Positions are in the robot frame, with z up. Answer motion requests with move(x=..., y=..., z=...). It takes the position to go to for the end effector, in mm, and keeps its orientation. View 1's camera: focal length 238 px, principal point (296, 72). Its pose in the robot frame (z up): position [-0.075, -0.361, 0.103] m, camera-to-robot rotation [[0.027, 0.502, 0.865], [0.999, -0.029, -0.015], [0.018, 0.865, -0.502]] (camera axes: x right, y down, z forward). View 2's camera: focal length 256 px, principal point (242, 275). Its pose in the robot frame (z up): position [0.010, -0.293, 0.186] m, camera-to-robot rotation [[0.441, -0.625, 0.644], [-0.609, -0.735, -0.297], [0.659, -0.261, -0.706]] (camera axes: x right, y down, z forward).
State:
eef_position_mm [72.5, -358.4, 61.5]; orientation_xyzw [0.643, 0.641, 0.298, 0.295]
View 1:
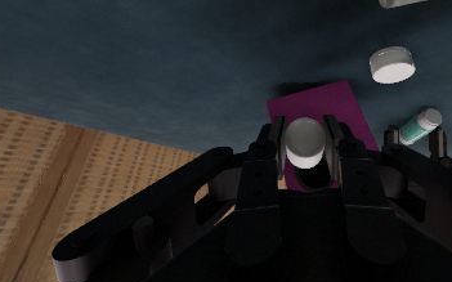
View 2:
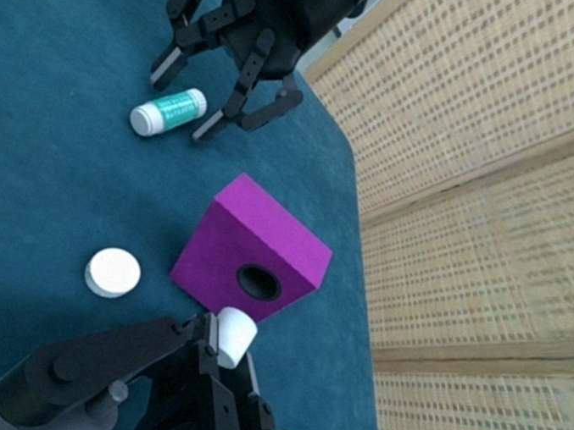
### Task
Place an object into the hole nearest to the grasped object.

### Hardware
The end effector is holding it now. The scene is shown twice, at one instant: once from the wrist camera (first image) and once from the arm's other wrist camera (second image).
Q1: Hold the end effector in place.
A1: move(x=72.5, y=-358.4, z=61.5)
